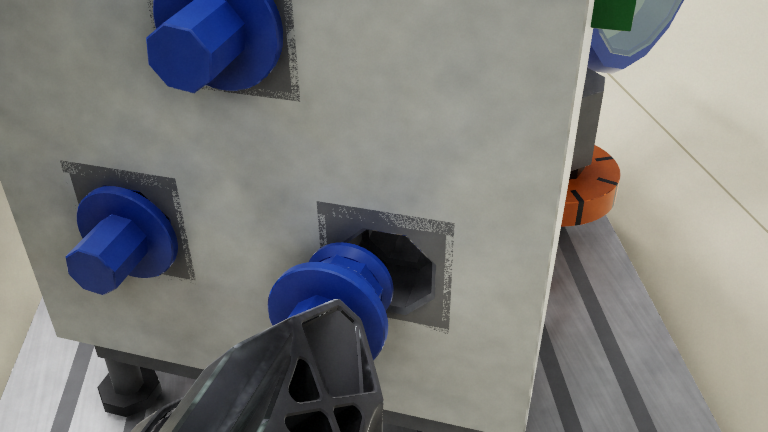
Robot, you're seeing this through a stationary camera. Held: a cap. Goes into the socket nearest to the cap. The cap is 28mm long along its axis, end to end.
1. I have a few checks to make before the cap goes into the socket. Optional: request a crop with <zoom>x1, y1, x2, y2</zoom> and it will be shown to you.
<zoom>220, 140, 470, 390</zoom>
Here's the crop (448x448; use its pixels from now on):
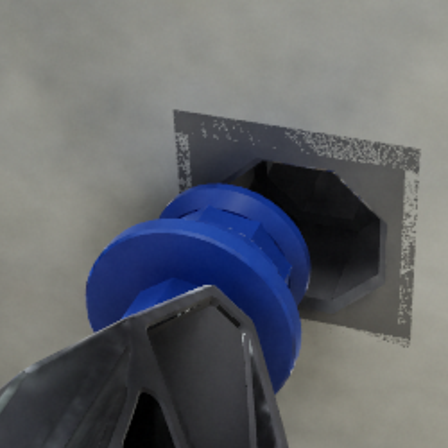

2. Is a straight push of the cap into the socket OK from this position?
No. Swing the cap's back end 3.5 degrees right and 5.3 degrees away from the camera, pivoting on its leading end. Shift the cap 5 mm right and 2 mm toward the camera. Then push it straight in.
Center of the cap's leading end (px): (238,244)
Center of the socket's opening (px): (295,238)
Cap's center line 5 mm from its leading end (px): (223,269)
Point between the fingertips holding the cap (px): (176,356)
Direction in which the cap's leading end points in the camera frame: [0.30, -0.47, 0.83]
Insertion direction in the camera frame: [0.28, -0.56, 0.78]
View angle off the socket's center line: 42.8 degrees
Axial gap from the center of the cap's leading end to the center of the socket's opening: 2 mm
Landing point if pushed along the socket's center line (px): (245,231)
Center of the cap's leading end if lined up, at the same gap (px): (289,252)
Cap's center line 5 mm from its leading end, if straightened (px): (224,273)
